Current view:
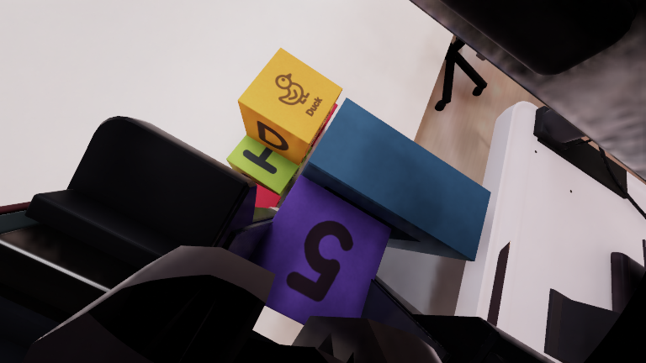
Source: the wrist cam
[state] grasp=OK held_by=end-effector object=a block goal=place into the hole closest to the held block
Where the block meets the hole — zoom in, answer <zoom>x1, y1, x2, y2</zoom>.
<zoom>260, 103, 520, 363</zoom>
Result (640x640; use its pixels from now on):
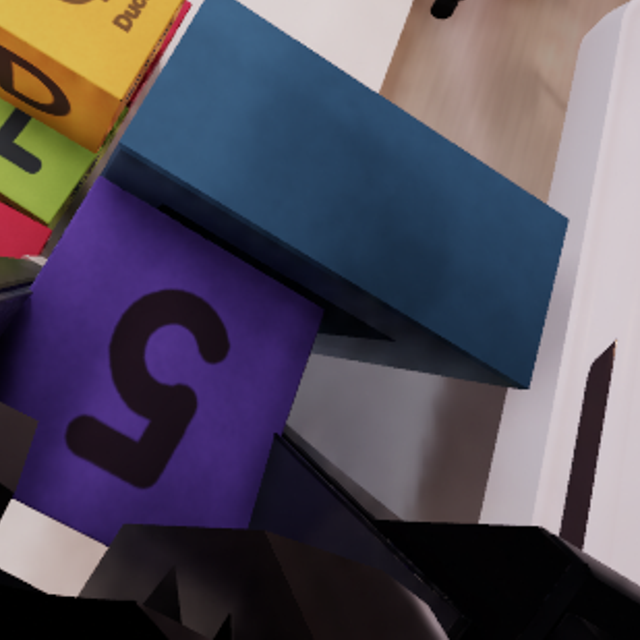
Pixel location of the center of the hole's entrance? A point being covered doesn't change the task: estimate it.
[229, 280]
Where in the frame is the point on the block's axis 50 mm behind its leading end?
[63, 487]
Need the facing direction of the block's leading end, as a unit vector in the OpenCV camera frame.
[0.44, -0.81, 0.38]
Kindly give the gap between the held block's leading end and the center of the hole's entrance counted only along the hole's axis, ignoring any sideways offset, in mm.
2.3 mm
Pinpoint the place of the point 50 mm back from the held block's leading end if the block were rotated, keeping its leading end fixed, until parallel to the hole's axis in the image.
[62, 482]
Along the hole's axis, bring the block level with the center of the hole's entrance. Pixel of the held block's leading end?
[178, 254]
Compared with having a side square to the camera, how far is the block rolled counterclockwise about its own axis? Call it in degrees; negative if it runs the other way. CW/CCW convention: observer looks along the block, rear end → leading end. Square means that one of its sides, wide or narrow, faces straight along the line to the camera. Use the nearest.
-12
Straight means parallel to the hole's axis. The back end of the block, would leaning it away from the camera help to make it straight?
Yes
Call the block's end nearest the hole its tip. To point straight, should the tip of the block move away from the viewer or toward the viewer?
toward
